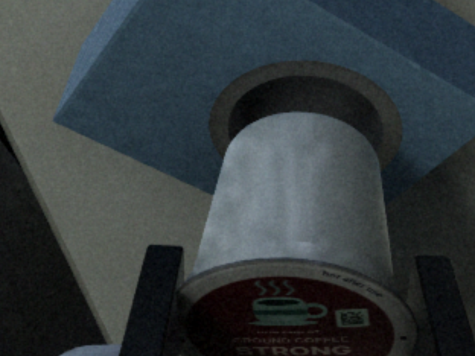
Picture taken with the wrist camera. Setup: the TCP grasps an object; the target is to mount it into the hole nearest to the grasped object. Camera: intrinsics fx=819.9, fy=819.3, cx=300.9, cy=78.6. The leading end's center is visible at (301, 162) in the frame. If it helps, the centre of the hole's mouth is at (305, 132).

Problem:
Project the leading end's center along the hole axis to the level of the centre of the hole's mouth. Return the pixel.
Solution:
(305, 114)
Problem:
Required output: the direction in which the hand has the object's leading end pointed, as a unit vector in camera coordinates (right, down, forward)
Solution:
[0.06, -0.69, 0.72]
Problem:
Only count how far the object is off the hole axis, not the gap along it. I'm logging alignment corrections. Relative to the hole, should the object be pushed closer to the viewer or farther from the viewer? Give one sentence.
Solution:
It should be pushed farther from the viewer.
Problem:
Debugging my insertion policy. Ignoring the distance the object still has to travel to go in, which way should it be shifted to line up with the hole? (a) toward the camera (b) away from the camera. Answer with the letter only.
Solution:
b
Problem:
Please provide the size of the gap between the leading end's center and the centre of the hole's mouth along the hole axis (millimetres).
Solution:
15.7 mm
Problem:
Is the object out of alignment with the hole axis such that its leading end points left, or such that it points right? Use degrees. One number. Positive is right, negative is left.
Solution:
0.1
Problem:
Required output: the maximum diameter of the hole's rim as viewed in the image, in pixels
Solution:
155 px
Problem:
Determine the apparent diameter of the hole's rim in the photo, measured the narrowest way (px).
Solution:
107 px
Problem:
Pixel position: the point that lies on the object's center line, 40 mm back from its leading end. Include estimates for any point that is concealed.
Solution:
(289, 314)
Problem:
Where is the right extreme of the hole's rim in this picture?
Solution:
(383, 138)
